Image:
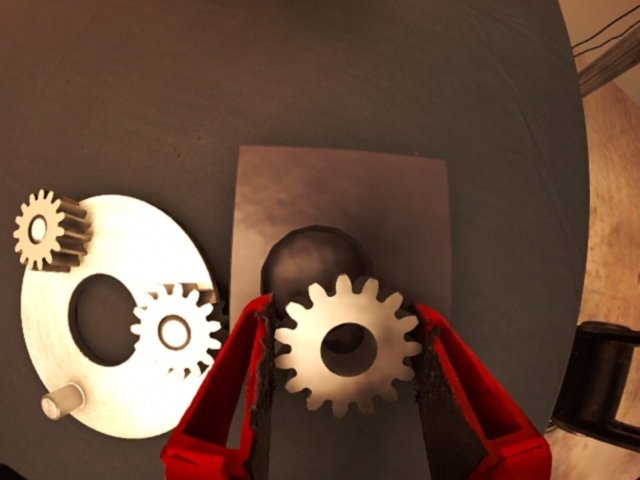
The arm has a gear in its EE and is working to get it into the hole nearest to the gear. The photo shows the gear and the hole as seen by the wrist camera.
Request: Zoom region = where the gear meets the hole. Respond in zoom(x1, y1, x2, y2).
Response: zoom(180, 120, 540, 480)
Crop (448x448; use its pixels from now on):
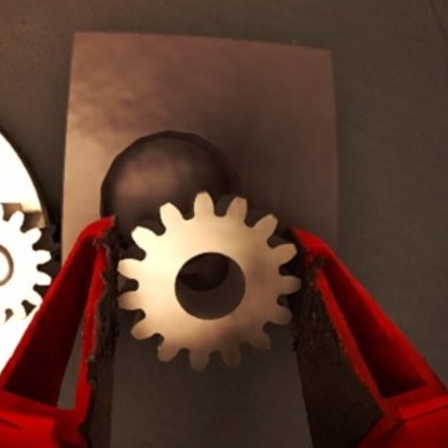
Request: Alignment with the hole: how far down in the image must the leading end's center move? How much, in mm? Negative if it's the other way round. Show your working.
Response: Leading end at (202, 266), hole at (173, 203)
Gap along the axis ≈ 13.9 mm
Pushed straight in, it lands at (194, 259)
Its miss has a component of 56.3 px down in the image
Scale that way ≈ 3.14 px/mm
Offset = 56.3 / 3.14 = 17.9 mm
Final answer: -17.9
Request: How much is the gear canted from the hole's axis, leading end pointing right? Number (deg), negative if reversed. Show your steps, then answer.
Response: Leading end at (202, 266)
20 mm back along its center line: (208, 281)
If it were straight, that would be at (217, 279)
The difference has a component of 9.3 px left
At about 4.21 px/mm, that's 9.3 / 4.21 = 2.2 mm
Its rear end leans asin(2.2 / 20) = 6° that way, so its leading end points right
Final answer: +6
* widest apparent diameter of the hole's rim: 145 px
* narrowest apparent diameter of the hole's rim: 143 px
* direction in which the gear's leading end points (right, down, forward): [0.01, 0.11, 0.99]
